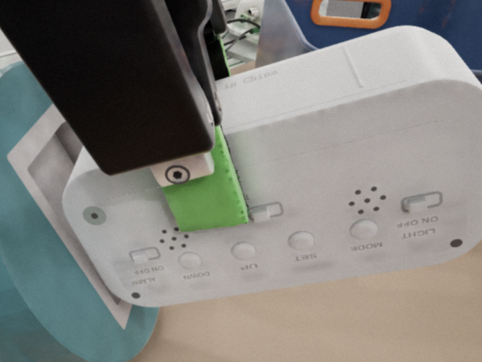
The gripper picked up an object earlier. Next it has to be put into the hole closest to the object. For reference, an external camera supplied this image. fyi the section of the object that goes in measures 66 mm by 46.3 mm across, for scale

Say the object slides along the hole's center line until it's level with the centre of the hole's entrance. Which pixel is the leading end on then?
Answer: [93, 220]

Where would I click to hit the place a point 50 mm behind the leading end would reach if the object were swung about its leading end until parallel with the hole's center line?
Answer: [208, 181]

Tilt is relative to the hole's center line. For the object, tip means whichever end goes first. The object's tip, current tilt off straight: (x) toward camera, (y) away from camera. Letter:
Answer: x

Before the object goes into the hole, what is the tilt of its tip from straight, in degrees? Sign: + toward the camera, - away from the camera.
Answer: +3.1°

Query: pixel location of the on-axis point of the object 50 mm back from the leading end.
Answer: [213, 192]

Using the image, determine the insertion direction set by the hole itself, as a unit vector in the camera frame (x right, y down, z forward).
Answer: [-0.88, 0.27, 0.39]

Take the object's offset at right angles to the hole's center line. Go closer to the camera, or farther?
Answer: Farther.

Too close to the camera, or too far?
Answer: Too close.

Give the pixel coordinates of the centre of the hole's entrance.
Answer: [93, 209]

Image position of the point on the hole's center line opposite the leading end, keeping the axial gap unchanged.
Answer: [97, 207]

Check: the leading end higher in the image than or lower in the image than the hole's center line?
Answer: lower

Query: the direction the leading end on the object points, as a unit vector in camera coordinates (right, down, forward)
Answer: [-0.92, 0.19, 0.33]

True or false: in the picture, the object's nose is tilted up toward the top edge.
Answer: True

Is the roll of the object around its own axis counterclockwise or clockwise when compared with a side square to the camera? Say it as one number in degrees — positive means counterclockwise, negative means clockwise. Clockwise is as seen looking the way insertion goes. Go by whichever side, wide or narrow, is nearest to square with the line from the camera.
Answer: 34.0

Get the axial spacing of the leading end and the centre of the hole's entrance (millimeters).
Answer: 2 mm

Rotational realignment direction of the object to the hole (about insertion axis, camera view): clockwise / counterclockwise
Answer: clockwise

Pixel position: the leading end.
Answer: [97, 219]
